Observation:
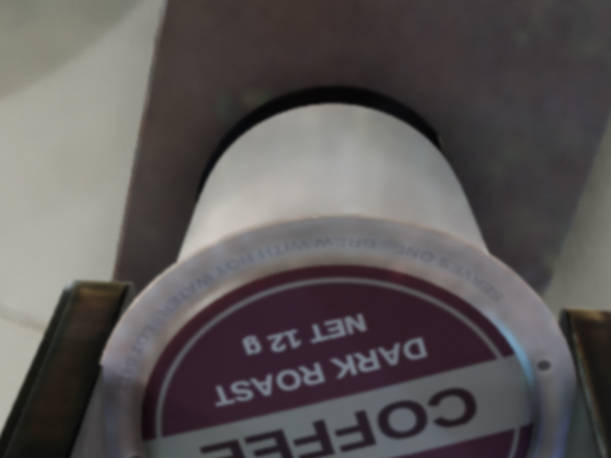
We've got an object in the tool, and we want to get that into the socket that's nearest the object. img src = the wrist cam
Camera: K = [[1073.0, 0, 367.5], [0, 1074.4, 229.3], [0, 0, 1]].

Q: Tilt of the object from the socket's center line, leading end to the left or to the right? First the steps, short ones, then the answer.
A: Leading end at (332, 222)
30 mm back along its center line: (335, 345)
If it were straight, that would be at (363, 330)
The difference has a component of 30.8 px to the left
At about 8.56 px/mm, that's 30.8 / 8.56 = 3.6 mm
Its tail end leans asin(3.6 / 30) = 7° that way, so its leading end points to the right
So: right

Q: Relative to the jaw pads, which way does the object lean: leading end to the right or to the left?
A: left

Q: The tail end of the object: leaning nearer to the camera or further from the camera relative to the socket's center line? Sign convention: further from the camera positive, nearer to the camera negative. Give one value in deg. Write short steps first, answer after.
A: If it were straight, the object would be seen about 26° from end-on
It's seen about 29° from end-on
Its tail end leans 29 - 26 = 3° further from the camera, so its leading end points nearer to the camera
So: +3

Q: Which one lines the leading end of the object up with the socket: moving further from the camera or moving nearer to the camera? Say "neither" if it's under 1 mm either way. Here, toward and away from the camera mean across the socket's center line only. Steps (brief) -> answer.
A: Leading end at (332, 222), socket at (329, 213)
Gap along the axis ≈ 8.6 mm
Pushed straight in, it lands at (325, 198)
Its miss has a component of 16.1 px nearer to the camera
Scale that way ≈ 6.08 px/mm
Offset = 16.1 / 6.08 = 2.6 mm
So: further

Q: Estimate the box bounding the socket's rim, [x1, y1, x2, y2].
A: [195, 85, 459, 328]

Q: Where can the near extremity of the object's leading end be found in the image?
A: (298, 103)

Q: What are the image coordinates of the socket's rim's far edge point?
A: (361, 323)

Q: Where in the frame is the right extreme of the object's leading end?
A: (461, 193)

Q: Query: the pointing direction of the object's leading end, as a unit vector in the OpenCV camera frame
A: [-0.04, -0.48, 0.87]

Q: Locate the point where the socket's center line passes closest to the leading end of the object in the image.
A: (337, 238)
